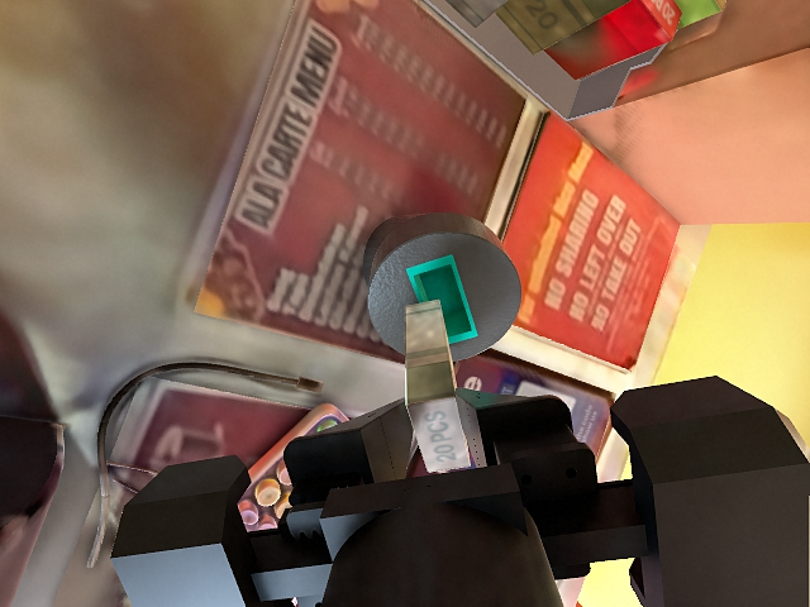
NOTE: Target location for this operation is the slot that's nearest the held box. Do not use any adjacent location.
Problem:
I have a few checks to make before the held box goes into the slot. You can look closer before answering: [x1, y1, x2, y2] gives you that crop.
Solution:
[290, 190, 610, 510]
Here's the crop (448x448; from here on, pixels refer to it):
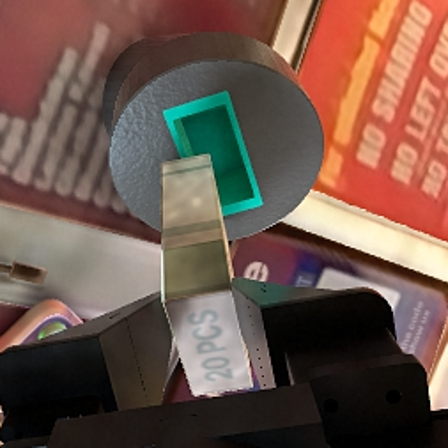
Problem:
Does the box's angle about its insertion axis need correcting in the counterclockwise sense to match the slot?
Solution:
Yes.
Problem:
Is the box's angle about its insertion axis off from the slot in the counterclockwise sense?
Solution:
No.
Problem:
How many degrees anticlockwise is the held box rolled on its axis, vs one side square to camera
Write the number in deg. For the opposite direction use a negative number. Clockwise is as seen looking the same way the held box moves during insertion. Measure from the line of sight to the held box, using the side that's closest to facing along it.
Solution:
6
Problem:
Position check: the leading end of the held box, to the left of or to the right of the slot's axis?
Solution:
left
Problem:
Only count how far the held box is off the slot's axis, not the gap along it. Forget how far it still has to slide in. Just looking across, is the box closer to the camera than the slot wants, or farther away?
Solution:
farther away
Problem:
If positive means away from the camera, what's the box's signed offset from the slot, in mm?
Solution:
+16.3 mm
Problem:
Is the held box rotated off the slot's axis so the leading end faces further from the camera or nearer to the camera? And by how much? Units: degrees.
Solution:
0 degrees
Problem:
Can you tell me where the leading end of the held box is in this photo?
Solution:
(195, 203)
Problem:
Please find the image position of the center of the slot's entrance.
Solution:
(215, 160)
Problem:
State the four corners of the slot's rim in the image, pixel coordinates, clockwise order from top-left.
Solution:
(172, 120), (225, 103), (255, 197), (207, 210)
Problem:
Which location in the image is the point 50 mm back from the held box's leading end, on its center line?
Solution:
(203, 276)
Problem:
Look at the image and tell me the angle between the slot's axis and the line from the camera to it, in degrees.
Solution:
33 degrees
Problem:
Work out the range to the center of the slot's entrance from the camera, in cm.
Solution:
26.1 cm
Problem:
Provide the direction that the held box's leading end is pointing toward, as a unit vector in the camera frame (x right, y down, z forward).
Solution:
[-0.01, -0.54, 0.84]
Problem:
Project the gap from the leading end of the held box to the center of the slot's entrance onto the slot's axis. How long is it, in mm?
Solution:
10.9 mm
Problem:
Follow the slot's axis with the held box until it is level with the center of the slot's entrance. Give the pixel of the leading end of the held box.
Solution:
(194, 190)
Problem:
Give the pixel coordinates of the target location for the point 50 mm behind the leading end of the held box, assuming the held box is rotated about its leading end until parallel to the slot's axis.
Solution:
(202, 276)
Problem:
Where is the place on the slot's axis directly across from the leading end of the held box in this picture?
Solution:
(217, 172)
